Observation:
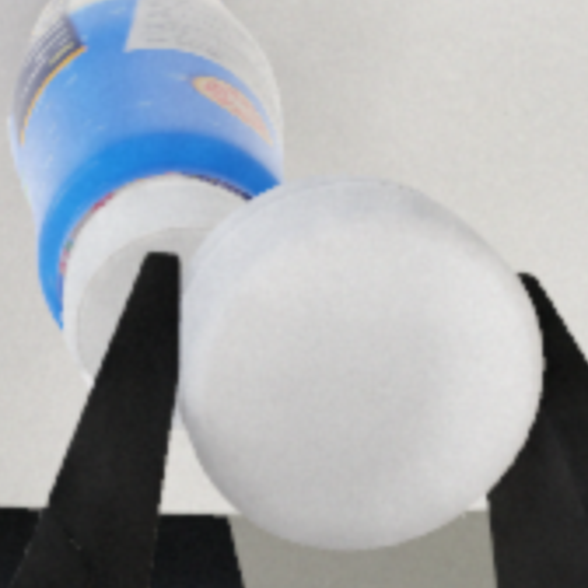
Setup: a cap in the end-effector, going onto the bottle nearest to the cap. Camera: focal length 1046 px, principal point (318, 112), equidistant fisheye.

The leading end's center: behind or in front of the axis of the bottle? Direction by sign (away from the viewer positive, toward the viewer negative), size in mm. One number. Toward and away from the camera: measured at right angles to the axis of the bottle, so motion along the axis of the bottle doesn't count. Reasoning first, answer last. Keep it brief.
Leading end at (333, 333), bottle at (185, 330)
Gap along the axis ≈ 20.0 mm
Pushed straight on, it lands at (303, 273)
Its miss has a component of 16.4 px toward the viewer
Scale that way ≈ 6.45 px/mm
Offset = 16.4 / 6.45 = 2.5 mm
Answer: -2.5
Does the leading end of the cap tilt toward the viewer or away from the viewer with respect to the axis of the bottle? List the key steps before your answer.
If it were straight, the cap would be seen about 28° from end-on
It's seen about 23° from end-on
Its rear end leans 28 - 23 = 5° toward the viewer, so its leading end points away from the viewer
Answer: Away
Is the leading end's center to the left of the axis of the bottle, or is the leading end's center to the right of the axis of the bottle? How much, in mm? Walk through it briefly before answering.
Leading end at (333, 333), bottle at (185, 330)
Gap along the axis ≈ 20.0 mm
Pushed straight on, it lands at (303, 273)
Its miss has a component of 130.2 px to the right
Scale that way ≈ 7.12 px/mm
Offset = 130.2 / 7.12 = 18.3 mm
Answer: 18.3 mm right
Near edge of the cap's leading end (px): (284, 180)
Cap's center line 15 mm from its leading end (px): (363, 378)
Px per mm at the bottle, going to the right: 7.1
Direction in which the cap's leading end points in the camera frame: [-0.20, -0.12, 0.97]
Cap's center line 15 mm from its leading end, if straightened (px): (363, 390)
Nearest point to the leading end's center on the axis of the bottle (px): (199, 398)
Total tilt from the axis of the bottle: 6°
